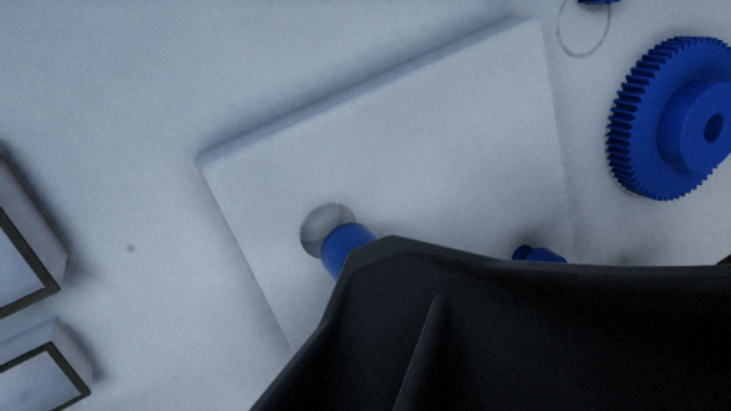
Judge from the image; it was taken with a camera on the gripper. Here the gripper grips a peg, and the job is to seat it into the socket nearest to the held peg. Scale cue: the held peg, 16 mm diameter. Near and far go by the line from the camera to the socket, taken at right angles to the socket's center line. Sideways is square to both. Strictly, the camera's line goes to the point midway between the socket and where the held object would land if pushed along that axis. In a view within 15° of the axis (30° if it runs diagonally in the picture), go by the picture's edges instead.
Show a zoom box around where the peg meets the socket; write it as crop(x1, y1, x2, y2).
crop(280, 170, 400, 290)
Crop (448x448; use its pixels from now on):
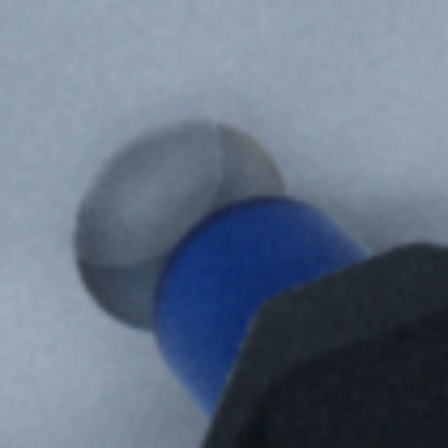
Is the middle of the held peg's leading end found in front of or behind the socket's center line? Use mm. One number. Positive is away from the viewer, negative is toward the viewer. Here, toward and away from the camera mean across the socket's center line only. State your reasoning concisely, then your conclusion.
Leading end at (255, 298), socket at (184, 229)
Gap along the axis ≈ 8.2 mm
Pushed straight in, it lands at (215, 256)
Its miss has a component of 40.9 px away from the viewer
Scale that way ≈ 11.47 px/mm
Offset = 40.9 / 11.47 = 3.6 mm
Final answer: 3.6
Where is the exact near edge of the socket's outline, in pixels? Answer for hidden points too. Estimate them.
(114, 156)
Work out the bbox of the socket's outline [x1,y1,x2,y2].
[76, 123, 287, 333]
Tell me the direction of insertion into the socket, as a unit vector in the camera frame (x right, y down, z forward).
[-0.40, -0.32, 0.86]
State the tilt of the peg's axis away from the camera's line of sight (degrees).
29°
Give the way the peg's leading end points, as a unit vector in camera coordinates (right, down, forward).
[-0.37, -0.28, 0.89]
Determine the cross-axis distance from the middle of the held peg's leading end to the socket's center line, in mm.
3.6 mm
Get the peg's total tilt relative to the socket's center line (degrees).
3°
